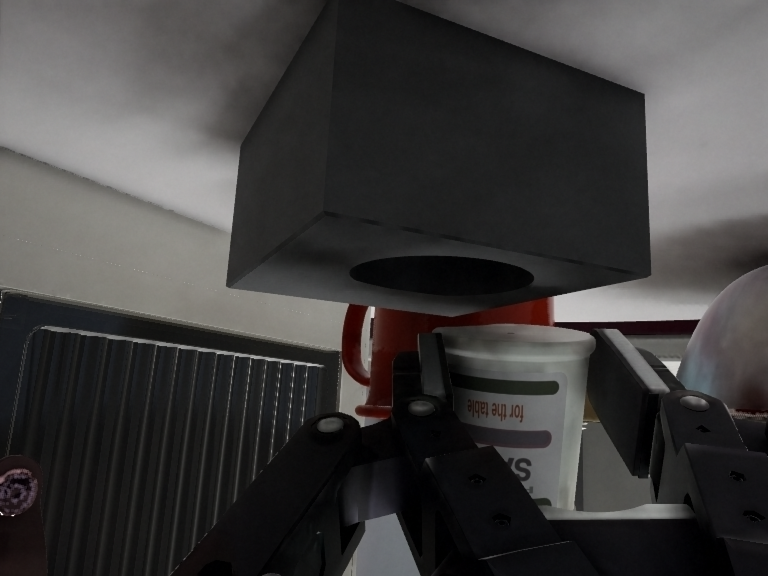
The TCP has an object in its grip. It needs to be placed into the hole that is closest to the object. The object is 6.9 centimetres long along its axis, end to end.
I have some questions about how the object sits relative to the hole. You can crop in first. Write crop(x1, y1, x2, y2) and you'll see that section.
crop(250, 100, 690, 540)
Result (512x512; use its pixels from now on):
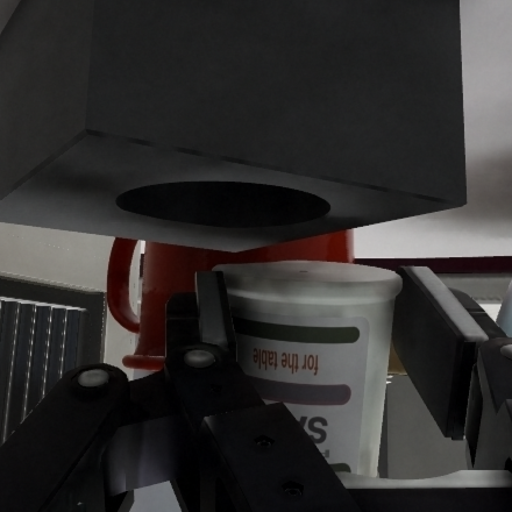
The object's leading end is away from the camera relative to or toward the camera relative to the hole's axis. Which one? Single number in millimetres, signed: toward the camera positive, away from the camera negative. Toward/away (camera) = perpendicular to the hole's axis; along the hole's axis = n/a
-24.4
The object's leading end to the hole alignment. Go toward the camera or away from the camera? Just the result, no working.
Toward
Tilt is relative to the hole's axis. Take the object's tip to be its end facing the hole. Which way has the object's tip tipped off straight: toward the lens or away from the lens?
Toward the lens, by 15°.
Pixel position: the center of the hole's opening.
(221, 207)
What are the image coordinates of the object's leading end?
(304, 268)
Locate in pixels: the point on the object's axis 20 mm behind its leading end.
(302, 349)
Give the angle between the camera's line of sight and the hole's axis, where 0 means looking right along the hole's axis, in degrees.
78
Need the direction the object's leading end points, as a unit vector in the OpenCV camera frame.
[0.02, -1.00, -0.06]
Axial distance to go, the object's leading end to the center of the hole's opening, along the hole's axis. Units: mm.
9.2 mm
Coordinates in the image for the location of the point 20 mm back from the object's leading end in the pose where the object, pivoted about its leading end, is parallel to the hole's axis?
(303, 352)
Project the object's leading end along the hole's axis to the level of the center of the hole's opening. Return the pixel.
(304, 230)
